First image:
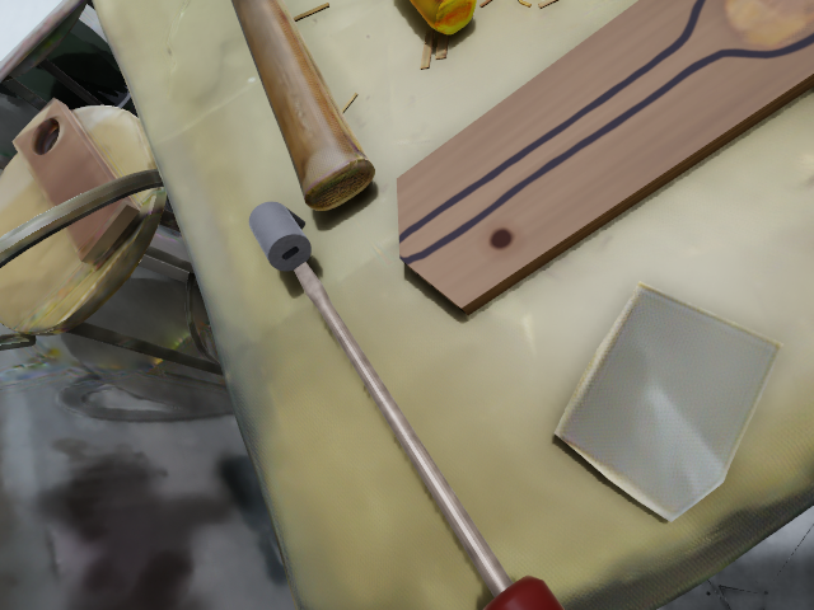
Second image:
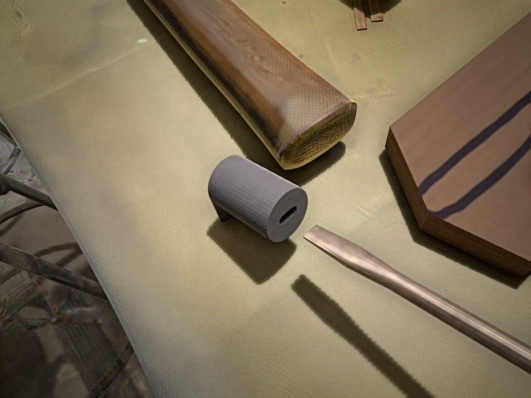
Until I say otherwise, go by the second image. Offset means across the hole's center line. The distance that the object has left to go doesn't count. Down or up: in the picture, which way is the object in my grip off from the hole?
down
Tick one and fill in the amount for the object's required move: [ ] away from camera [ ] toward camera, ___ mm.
Toward camera, 2 mm
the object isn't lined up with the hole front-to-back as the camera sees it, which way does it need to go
forward, toward the camera
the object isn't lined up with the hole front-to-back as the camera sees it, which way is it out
back, away from the camera
